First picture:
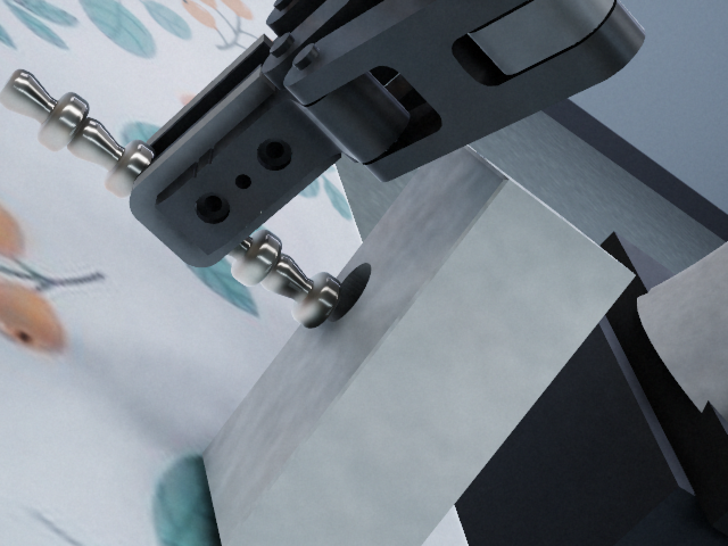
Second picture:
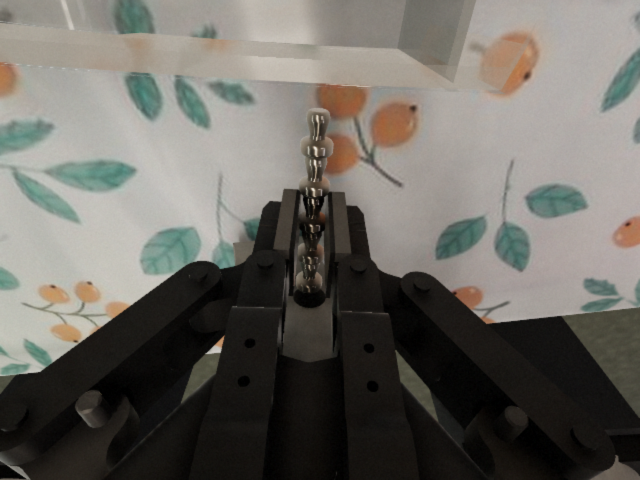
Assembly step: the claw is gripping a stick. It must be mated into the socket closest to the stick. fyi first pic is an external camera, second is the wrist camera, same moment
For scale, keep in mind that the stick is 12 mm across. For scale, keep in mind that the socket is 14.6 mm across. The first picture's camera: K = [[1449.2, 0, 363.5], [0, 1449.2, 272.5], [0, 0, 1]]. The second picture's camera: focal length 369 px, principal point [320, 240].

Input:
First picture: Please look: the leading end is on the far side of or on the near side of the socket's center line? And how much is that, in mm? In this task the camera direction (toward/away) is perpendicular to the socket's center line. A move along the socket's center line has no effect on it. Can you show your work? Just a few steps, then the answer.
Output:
The first picture: leading end at [327, 307], socket at [348, 292]
The second picture: leading end at [308, 286], socket at [309, 296]
Let g be the gap along the axis, d the offset away from the first picture's camera, and s the offset downward in the first picture
s ≈ 5.1 mm
In the first picture it looks 1.9 mm out along the axis: 0.94 g + 0.33 d = 1.9
In the second picture it looks -0.6 mm across the axis (right is positive): 0.92 d - 0.39 s = -0.6
Solving: g = 1.5 mm, d = 1.5 mm
Final answer: far side, 1.5 mm
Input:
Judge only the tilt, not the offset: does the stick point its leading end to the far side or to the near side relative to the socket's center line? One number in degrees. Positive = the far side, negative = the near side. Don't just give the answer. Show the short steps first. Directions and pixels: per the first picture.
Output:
If it were straight, the stick would be seen about 71° from end-on
It's seen about 72° from end-on
Its tail end leans 72 - 71 = 1° to the far side, so its leading end points to the near side
Final answer: -1
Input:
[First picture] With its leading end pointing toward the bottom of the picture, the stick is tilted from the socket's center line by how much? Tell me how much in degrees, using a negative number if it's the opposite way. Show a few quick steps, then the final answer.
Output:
Leading end at [327, 307]
50 mm back along its center line: [129, 169]
If it were straight, that would be at [128, 171]
The difference has a component of 2.9 px toward the top of the picture
At about 5.09 px/mm, that's 2.9 / 5.09 = 0.6 mm
Its tail end leans asin(0.6 / 50) = 1° that way, so its leading end points toward the bottom of the picture
Final answer: 1
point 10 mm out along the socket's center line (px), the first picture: [310, 266]
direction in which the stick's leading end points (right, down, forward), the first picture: [0.77, 0.55, 0.32]
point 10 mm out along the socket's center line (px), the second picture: [310, 279]
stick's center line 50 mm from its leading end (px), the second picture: [314, 186]
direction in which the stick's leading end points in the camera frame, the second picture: [-0.06, 0.83, 0.55]
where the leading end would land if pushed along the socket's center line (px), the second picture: [308, 288]
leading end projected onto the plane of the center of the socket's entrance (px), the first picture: [332, 311]
